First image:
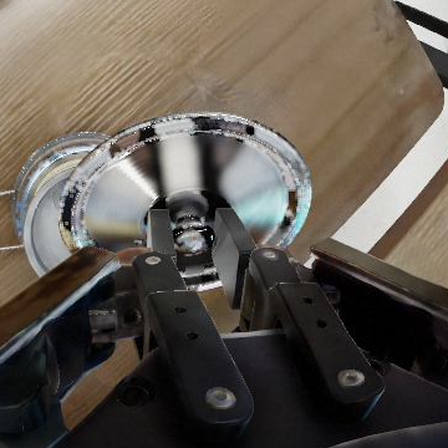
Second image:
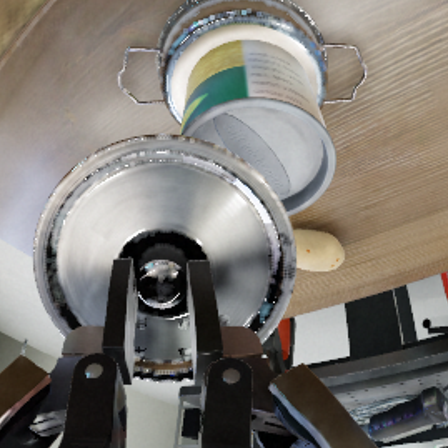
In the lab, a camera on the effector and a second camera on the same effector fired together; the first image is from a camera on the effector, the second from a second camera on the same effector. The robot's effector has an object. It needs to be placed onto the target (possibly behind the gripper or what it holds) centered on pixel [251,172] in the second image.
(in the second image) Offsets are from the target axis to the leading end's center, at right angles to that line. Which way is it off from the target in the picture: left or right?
Left
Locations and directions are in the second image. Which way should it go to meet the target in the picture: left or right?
Right
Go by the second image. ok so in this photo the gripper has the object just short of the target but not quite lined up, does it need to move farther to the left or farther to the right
farther to the right
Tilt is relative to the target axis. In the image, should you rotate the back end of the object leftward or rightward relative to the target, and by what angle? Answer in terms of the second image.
Leftward, 4.9°
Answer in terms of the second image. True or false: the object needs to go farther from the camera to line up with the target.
False
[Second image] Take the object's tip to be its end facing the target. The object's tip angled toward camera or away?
away
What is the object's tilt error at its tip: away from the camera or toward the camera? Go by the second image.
The tip is off by 36.2° away from the camera.
